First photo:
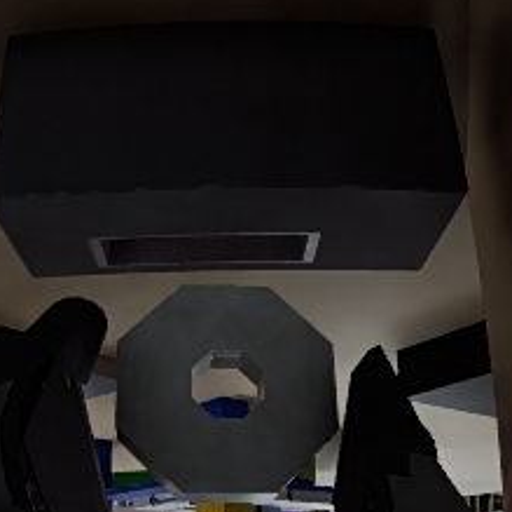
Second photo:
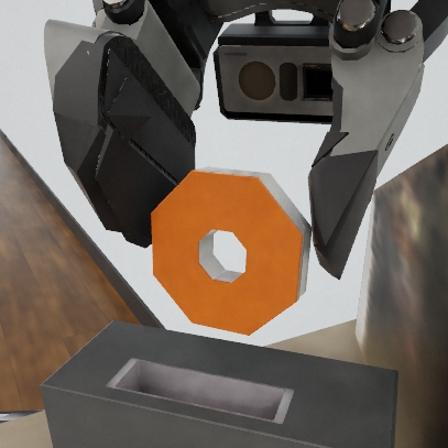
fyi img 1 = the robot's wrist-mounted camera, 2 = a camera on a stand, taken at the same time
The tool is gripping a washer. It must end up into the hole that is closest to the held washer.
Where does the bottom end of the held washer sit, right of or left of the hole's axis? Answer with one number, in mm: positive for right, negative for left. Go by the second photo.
7.3
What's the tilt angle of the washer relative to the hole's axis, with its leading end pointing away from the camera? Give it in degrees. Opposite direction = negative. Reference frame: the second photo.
-5
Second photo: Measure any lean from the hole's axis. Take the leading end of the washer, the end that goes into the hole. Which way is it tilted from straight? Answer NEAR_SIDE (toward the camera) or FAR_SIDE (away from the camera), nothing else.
NEAR_SIDE
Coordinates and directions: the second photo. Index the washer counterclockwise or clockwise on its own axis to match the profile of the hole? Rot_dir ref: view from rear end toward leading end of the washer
counterclockwise
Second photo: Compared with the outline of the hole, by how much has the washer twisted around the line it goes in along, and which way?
Clockwise, 5°.
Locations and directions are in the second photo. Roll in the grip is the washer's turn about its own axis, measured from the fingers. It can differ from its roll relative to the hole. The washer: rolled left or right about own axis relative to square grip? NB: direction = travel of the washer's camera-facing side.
left
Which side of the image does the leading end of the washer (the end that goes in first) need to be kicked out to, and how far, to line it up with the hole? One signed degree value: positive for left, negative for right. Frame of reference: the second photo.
-2°
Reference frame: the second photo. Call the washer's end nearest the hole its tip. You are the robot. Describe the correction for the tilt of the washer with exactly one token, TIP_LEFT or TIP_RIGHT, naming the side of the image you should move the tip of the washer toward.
TIP_RIGHT
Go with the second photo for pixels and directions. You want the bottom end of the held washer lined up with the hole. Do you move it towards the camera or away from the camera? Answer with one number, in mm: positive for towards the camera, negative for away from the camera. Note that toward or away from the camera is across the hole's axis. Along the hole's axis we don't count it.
8.2
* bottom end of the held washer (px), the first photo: [223, 295]
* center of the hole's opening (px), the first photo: [204, 249]
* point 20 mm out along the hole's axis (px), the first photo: [205, 336]
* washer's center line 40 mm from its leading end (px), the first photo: [227, 498]
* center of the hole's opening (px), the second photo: [200, 388]
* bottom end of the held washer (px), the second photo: [226, 323]
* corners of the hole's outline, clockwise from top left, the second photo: [137, 360], [285, 389], [273, 420], [114, 386]
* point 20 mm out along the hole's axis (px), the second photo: [198, 323]
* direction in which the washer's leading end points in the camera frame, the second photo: [-0.05, 0.92, 0.39]
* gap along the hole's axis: 15.2 mm
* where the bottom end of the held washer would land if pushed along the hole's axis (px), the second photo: [226, 369]
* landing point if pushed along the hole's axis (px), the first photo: [222, 226]
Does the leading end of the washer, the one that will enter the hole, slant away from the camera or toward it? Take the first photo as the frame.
away
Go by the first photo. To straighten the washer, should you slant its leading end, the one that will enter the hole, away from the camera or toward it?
toward
